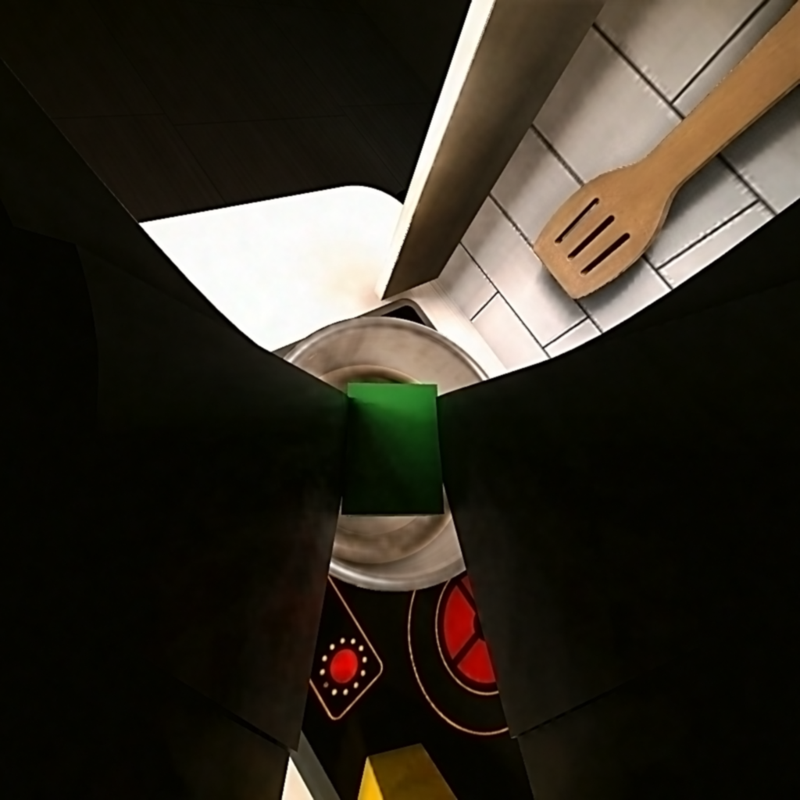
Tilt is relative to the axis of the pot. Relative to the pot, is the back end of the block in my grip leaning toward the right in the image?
No
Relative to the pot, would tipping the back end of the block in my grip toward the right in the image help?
Yes
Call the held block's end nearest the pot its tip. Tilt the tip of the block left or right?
Left
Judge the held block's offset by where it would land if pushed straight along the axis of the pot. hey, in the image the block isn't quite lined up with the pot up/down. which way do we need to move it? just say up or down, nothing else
up
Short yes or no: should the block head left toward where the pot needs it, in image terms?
No
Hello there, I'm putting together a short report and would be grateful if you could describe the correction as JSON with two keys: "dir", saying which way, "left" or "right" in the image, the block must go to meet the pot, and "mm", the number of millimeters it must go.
{"dir": "right", "mm": 10}
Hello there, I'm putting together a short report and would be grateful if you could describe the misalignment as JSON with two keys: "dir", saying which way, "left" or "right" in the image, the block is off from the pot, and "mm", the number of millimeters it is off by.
{"dir": "left", "mm": 10}
